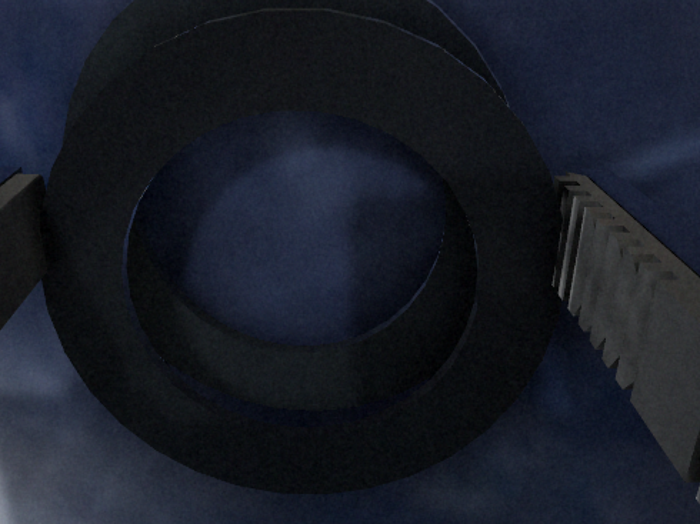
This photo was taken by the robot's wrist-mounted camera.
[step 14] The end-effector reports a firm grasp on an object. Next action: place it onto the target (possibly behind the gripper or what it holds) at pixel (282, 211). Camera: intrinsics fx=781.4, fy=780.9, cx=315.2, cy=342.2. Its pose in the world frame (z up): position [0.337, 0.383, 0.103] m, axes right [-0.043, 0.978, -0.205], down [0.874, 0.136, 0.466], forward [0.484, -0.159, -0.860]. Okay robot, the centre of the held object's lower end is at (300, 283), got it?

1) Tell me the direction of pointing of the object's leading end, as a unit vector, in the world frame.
[-0.01, -0.17, -0.99]
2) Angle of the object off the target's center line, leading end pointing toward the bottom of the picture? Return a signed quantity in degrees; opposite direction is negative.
-1
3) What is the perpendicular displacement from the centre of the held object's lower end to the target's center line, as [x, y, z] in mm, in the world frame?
[-5.2, -5.3, 0.0]
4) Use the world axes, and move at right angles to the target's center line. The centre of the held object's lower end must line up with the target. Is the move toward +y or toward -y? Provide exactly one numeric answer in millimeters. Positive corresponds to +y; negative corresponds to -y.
-5.3
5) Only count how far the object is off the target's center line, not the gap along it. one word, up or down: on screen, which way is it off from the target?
down
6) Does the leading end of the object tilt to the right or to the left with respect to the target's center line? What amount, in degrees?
9° left
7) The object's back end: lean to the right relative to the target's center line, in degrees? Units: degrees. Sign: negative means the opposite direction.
9
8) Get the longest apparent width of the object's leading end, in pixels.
518
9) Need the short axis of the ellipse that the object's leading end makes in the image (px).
473
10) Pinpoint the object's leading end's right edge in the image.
(559, 287)
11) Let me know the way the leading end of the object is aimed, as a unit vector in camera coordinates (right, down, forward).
[0.04, -0.49, 0.87]
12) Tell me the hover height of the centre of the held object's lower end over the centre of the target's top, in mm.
11.4
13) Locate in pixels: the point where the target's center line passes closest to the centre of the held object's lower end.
(260, 240)
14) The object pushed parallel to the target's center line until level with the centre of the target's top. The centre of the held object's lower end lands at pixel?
(318, 251)
